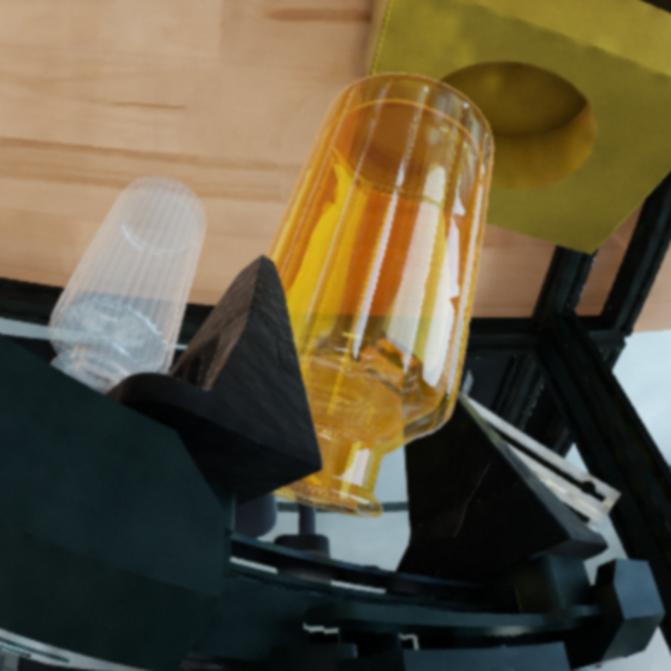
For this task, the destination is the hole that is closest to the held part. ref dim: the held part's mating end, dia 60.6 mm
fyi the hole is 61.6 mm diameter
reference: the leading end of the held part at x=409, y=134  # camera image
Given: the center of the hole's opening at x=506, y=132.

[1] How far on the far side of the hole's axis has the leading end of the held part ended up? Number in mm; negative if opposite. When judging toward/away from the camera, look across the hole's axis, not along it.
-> 9.1

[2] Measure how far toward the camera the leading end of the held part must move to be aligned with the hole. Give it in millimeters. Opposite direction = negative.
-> 9.1

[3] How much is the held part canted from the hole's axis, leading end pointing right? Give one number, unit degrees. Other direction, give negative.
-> 0

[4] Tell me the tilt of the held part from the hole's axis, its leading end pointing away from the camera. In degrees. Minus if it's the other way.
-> 1

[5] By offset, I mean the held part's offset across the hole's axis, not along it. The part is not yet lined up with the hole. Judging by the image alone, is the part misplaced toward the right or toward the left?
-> Toward the left
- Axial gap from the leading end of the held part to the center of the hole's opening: 0.8 mm
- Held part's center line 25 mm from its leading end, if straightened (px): x=395, y=189
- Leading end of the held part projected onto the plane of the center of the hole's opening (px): x=410, y=132
